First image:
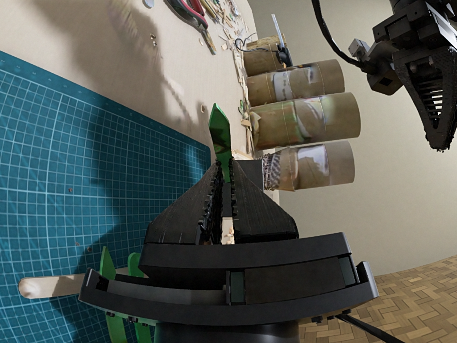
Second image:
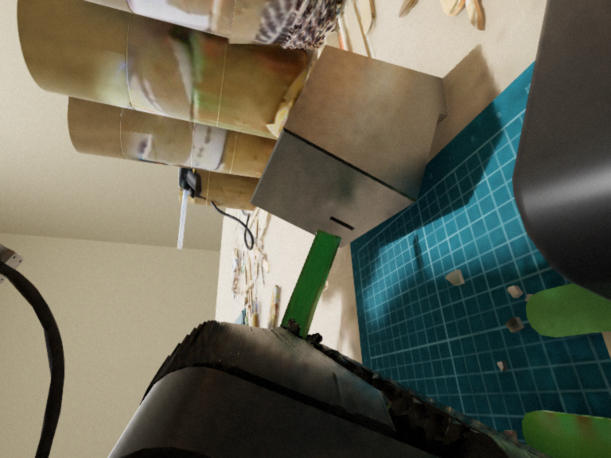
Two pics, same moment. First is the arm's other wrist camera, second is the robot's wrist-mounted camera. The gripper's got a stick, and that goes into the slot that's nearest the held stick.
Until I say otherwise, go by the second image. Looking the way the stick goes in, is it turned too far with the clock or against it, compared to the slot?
Against it
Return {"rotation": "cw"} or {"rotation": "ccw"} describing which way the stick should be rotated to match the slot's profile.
{"rotation": "cw"}
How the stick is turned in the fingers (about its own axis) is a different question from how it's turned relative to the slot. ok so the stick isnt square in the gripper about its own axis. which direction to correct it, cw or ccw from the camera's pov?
cw
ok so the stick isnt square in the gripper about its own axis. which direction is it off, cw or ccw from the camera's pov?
ccw
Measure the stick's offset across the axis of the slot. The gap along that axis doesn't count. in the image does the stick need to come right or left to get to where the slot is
right
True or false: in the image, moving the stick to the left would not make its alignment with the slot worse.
False
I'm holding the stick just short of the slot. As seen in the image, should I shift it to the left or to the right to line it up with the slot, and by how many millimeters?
To the right, 3 mm
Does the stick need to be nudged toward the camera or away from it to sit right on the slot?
Away from it
